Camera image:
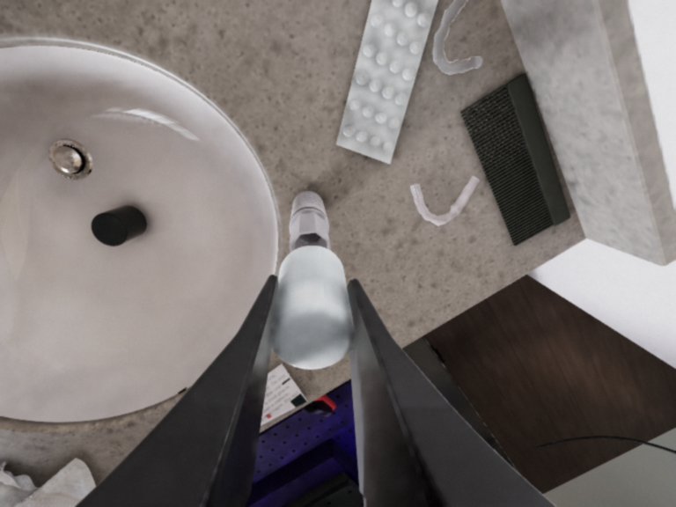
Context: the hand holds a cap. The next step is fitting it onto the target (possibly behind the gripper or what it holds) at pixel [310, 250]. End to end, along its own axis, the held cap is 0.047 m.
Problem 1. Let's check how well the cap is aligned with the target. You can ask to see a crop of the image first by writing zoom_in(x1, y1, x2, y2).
zoom_in(220, 220, 390, 390)
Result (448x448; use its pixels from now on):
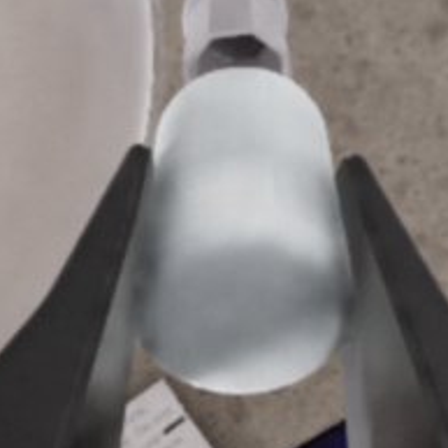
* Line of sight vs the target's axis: 20°
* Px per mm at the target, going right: 4.7
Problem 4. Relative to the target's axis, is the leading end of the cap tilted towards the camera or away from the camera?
Towards
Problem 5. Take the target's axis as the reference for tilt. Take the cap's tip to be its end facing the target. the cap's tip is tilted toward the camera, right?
yes
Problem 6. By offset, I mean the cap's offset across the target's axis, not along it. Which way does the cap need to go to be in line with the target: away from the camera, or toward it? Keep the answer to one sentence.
It needs to go away from the camera.
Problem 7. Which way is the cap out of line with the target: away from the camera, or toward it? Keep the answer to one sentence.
It is out of line toward the camera.
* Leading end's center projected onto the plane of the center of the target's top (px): [239, 76]
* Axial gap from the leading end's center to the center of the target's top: 32 mm
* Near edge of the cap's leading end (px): [238, 63]
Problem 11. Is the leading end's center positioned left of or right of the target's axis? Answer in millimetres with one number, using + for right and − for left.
0
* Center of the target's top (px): [238, 80]
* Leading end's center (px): [242, 137]
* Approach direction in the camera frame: [-0.10, -0.35, 0.93]
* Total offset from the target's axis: 1 mm
